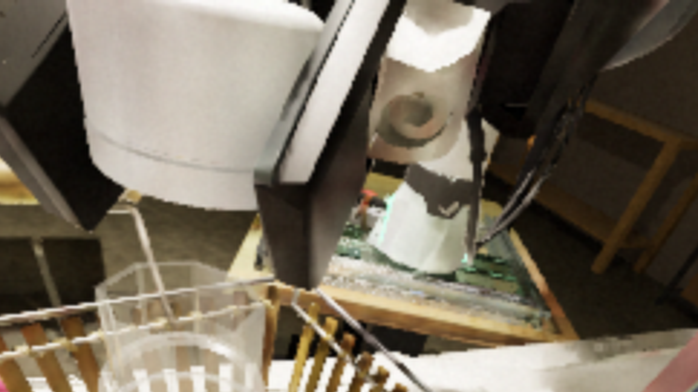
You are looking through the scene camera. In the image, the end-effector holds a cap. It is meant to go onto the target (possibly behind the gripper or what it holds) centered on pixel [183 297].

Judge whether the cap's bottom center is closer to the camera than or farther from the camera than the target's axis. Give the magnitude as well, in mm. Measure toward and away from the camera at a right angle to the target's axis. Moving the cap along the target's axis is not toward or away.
Farther, 5.4 mm
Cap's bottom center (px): (208, 165)
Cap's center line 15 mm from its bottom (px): (203, 35)
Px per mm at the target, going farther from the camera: 3.2
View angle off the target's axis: 59°
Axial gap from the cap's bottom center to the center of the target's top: 19.1 mm
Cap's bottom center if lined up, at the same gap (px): (176, 174)
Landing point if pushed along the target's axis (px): (208, 282)
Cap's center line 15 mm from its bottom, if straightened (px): (207, 36)
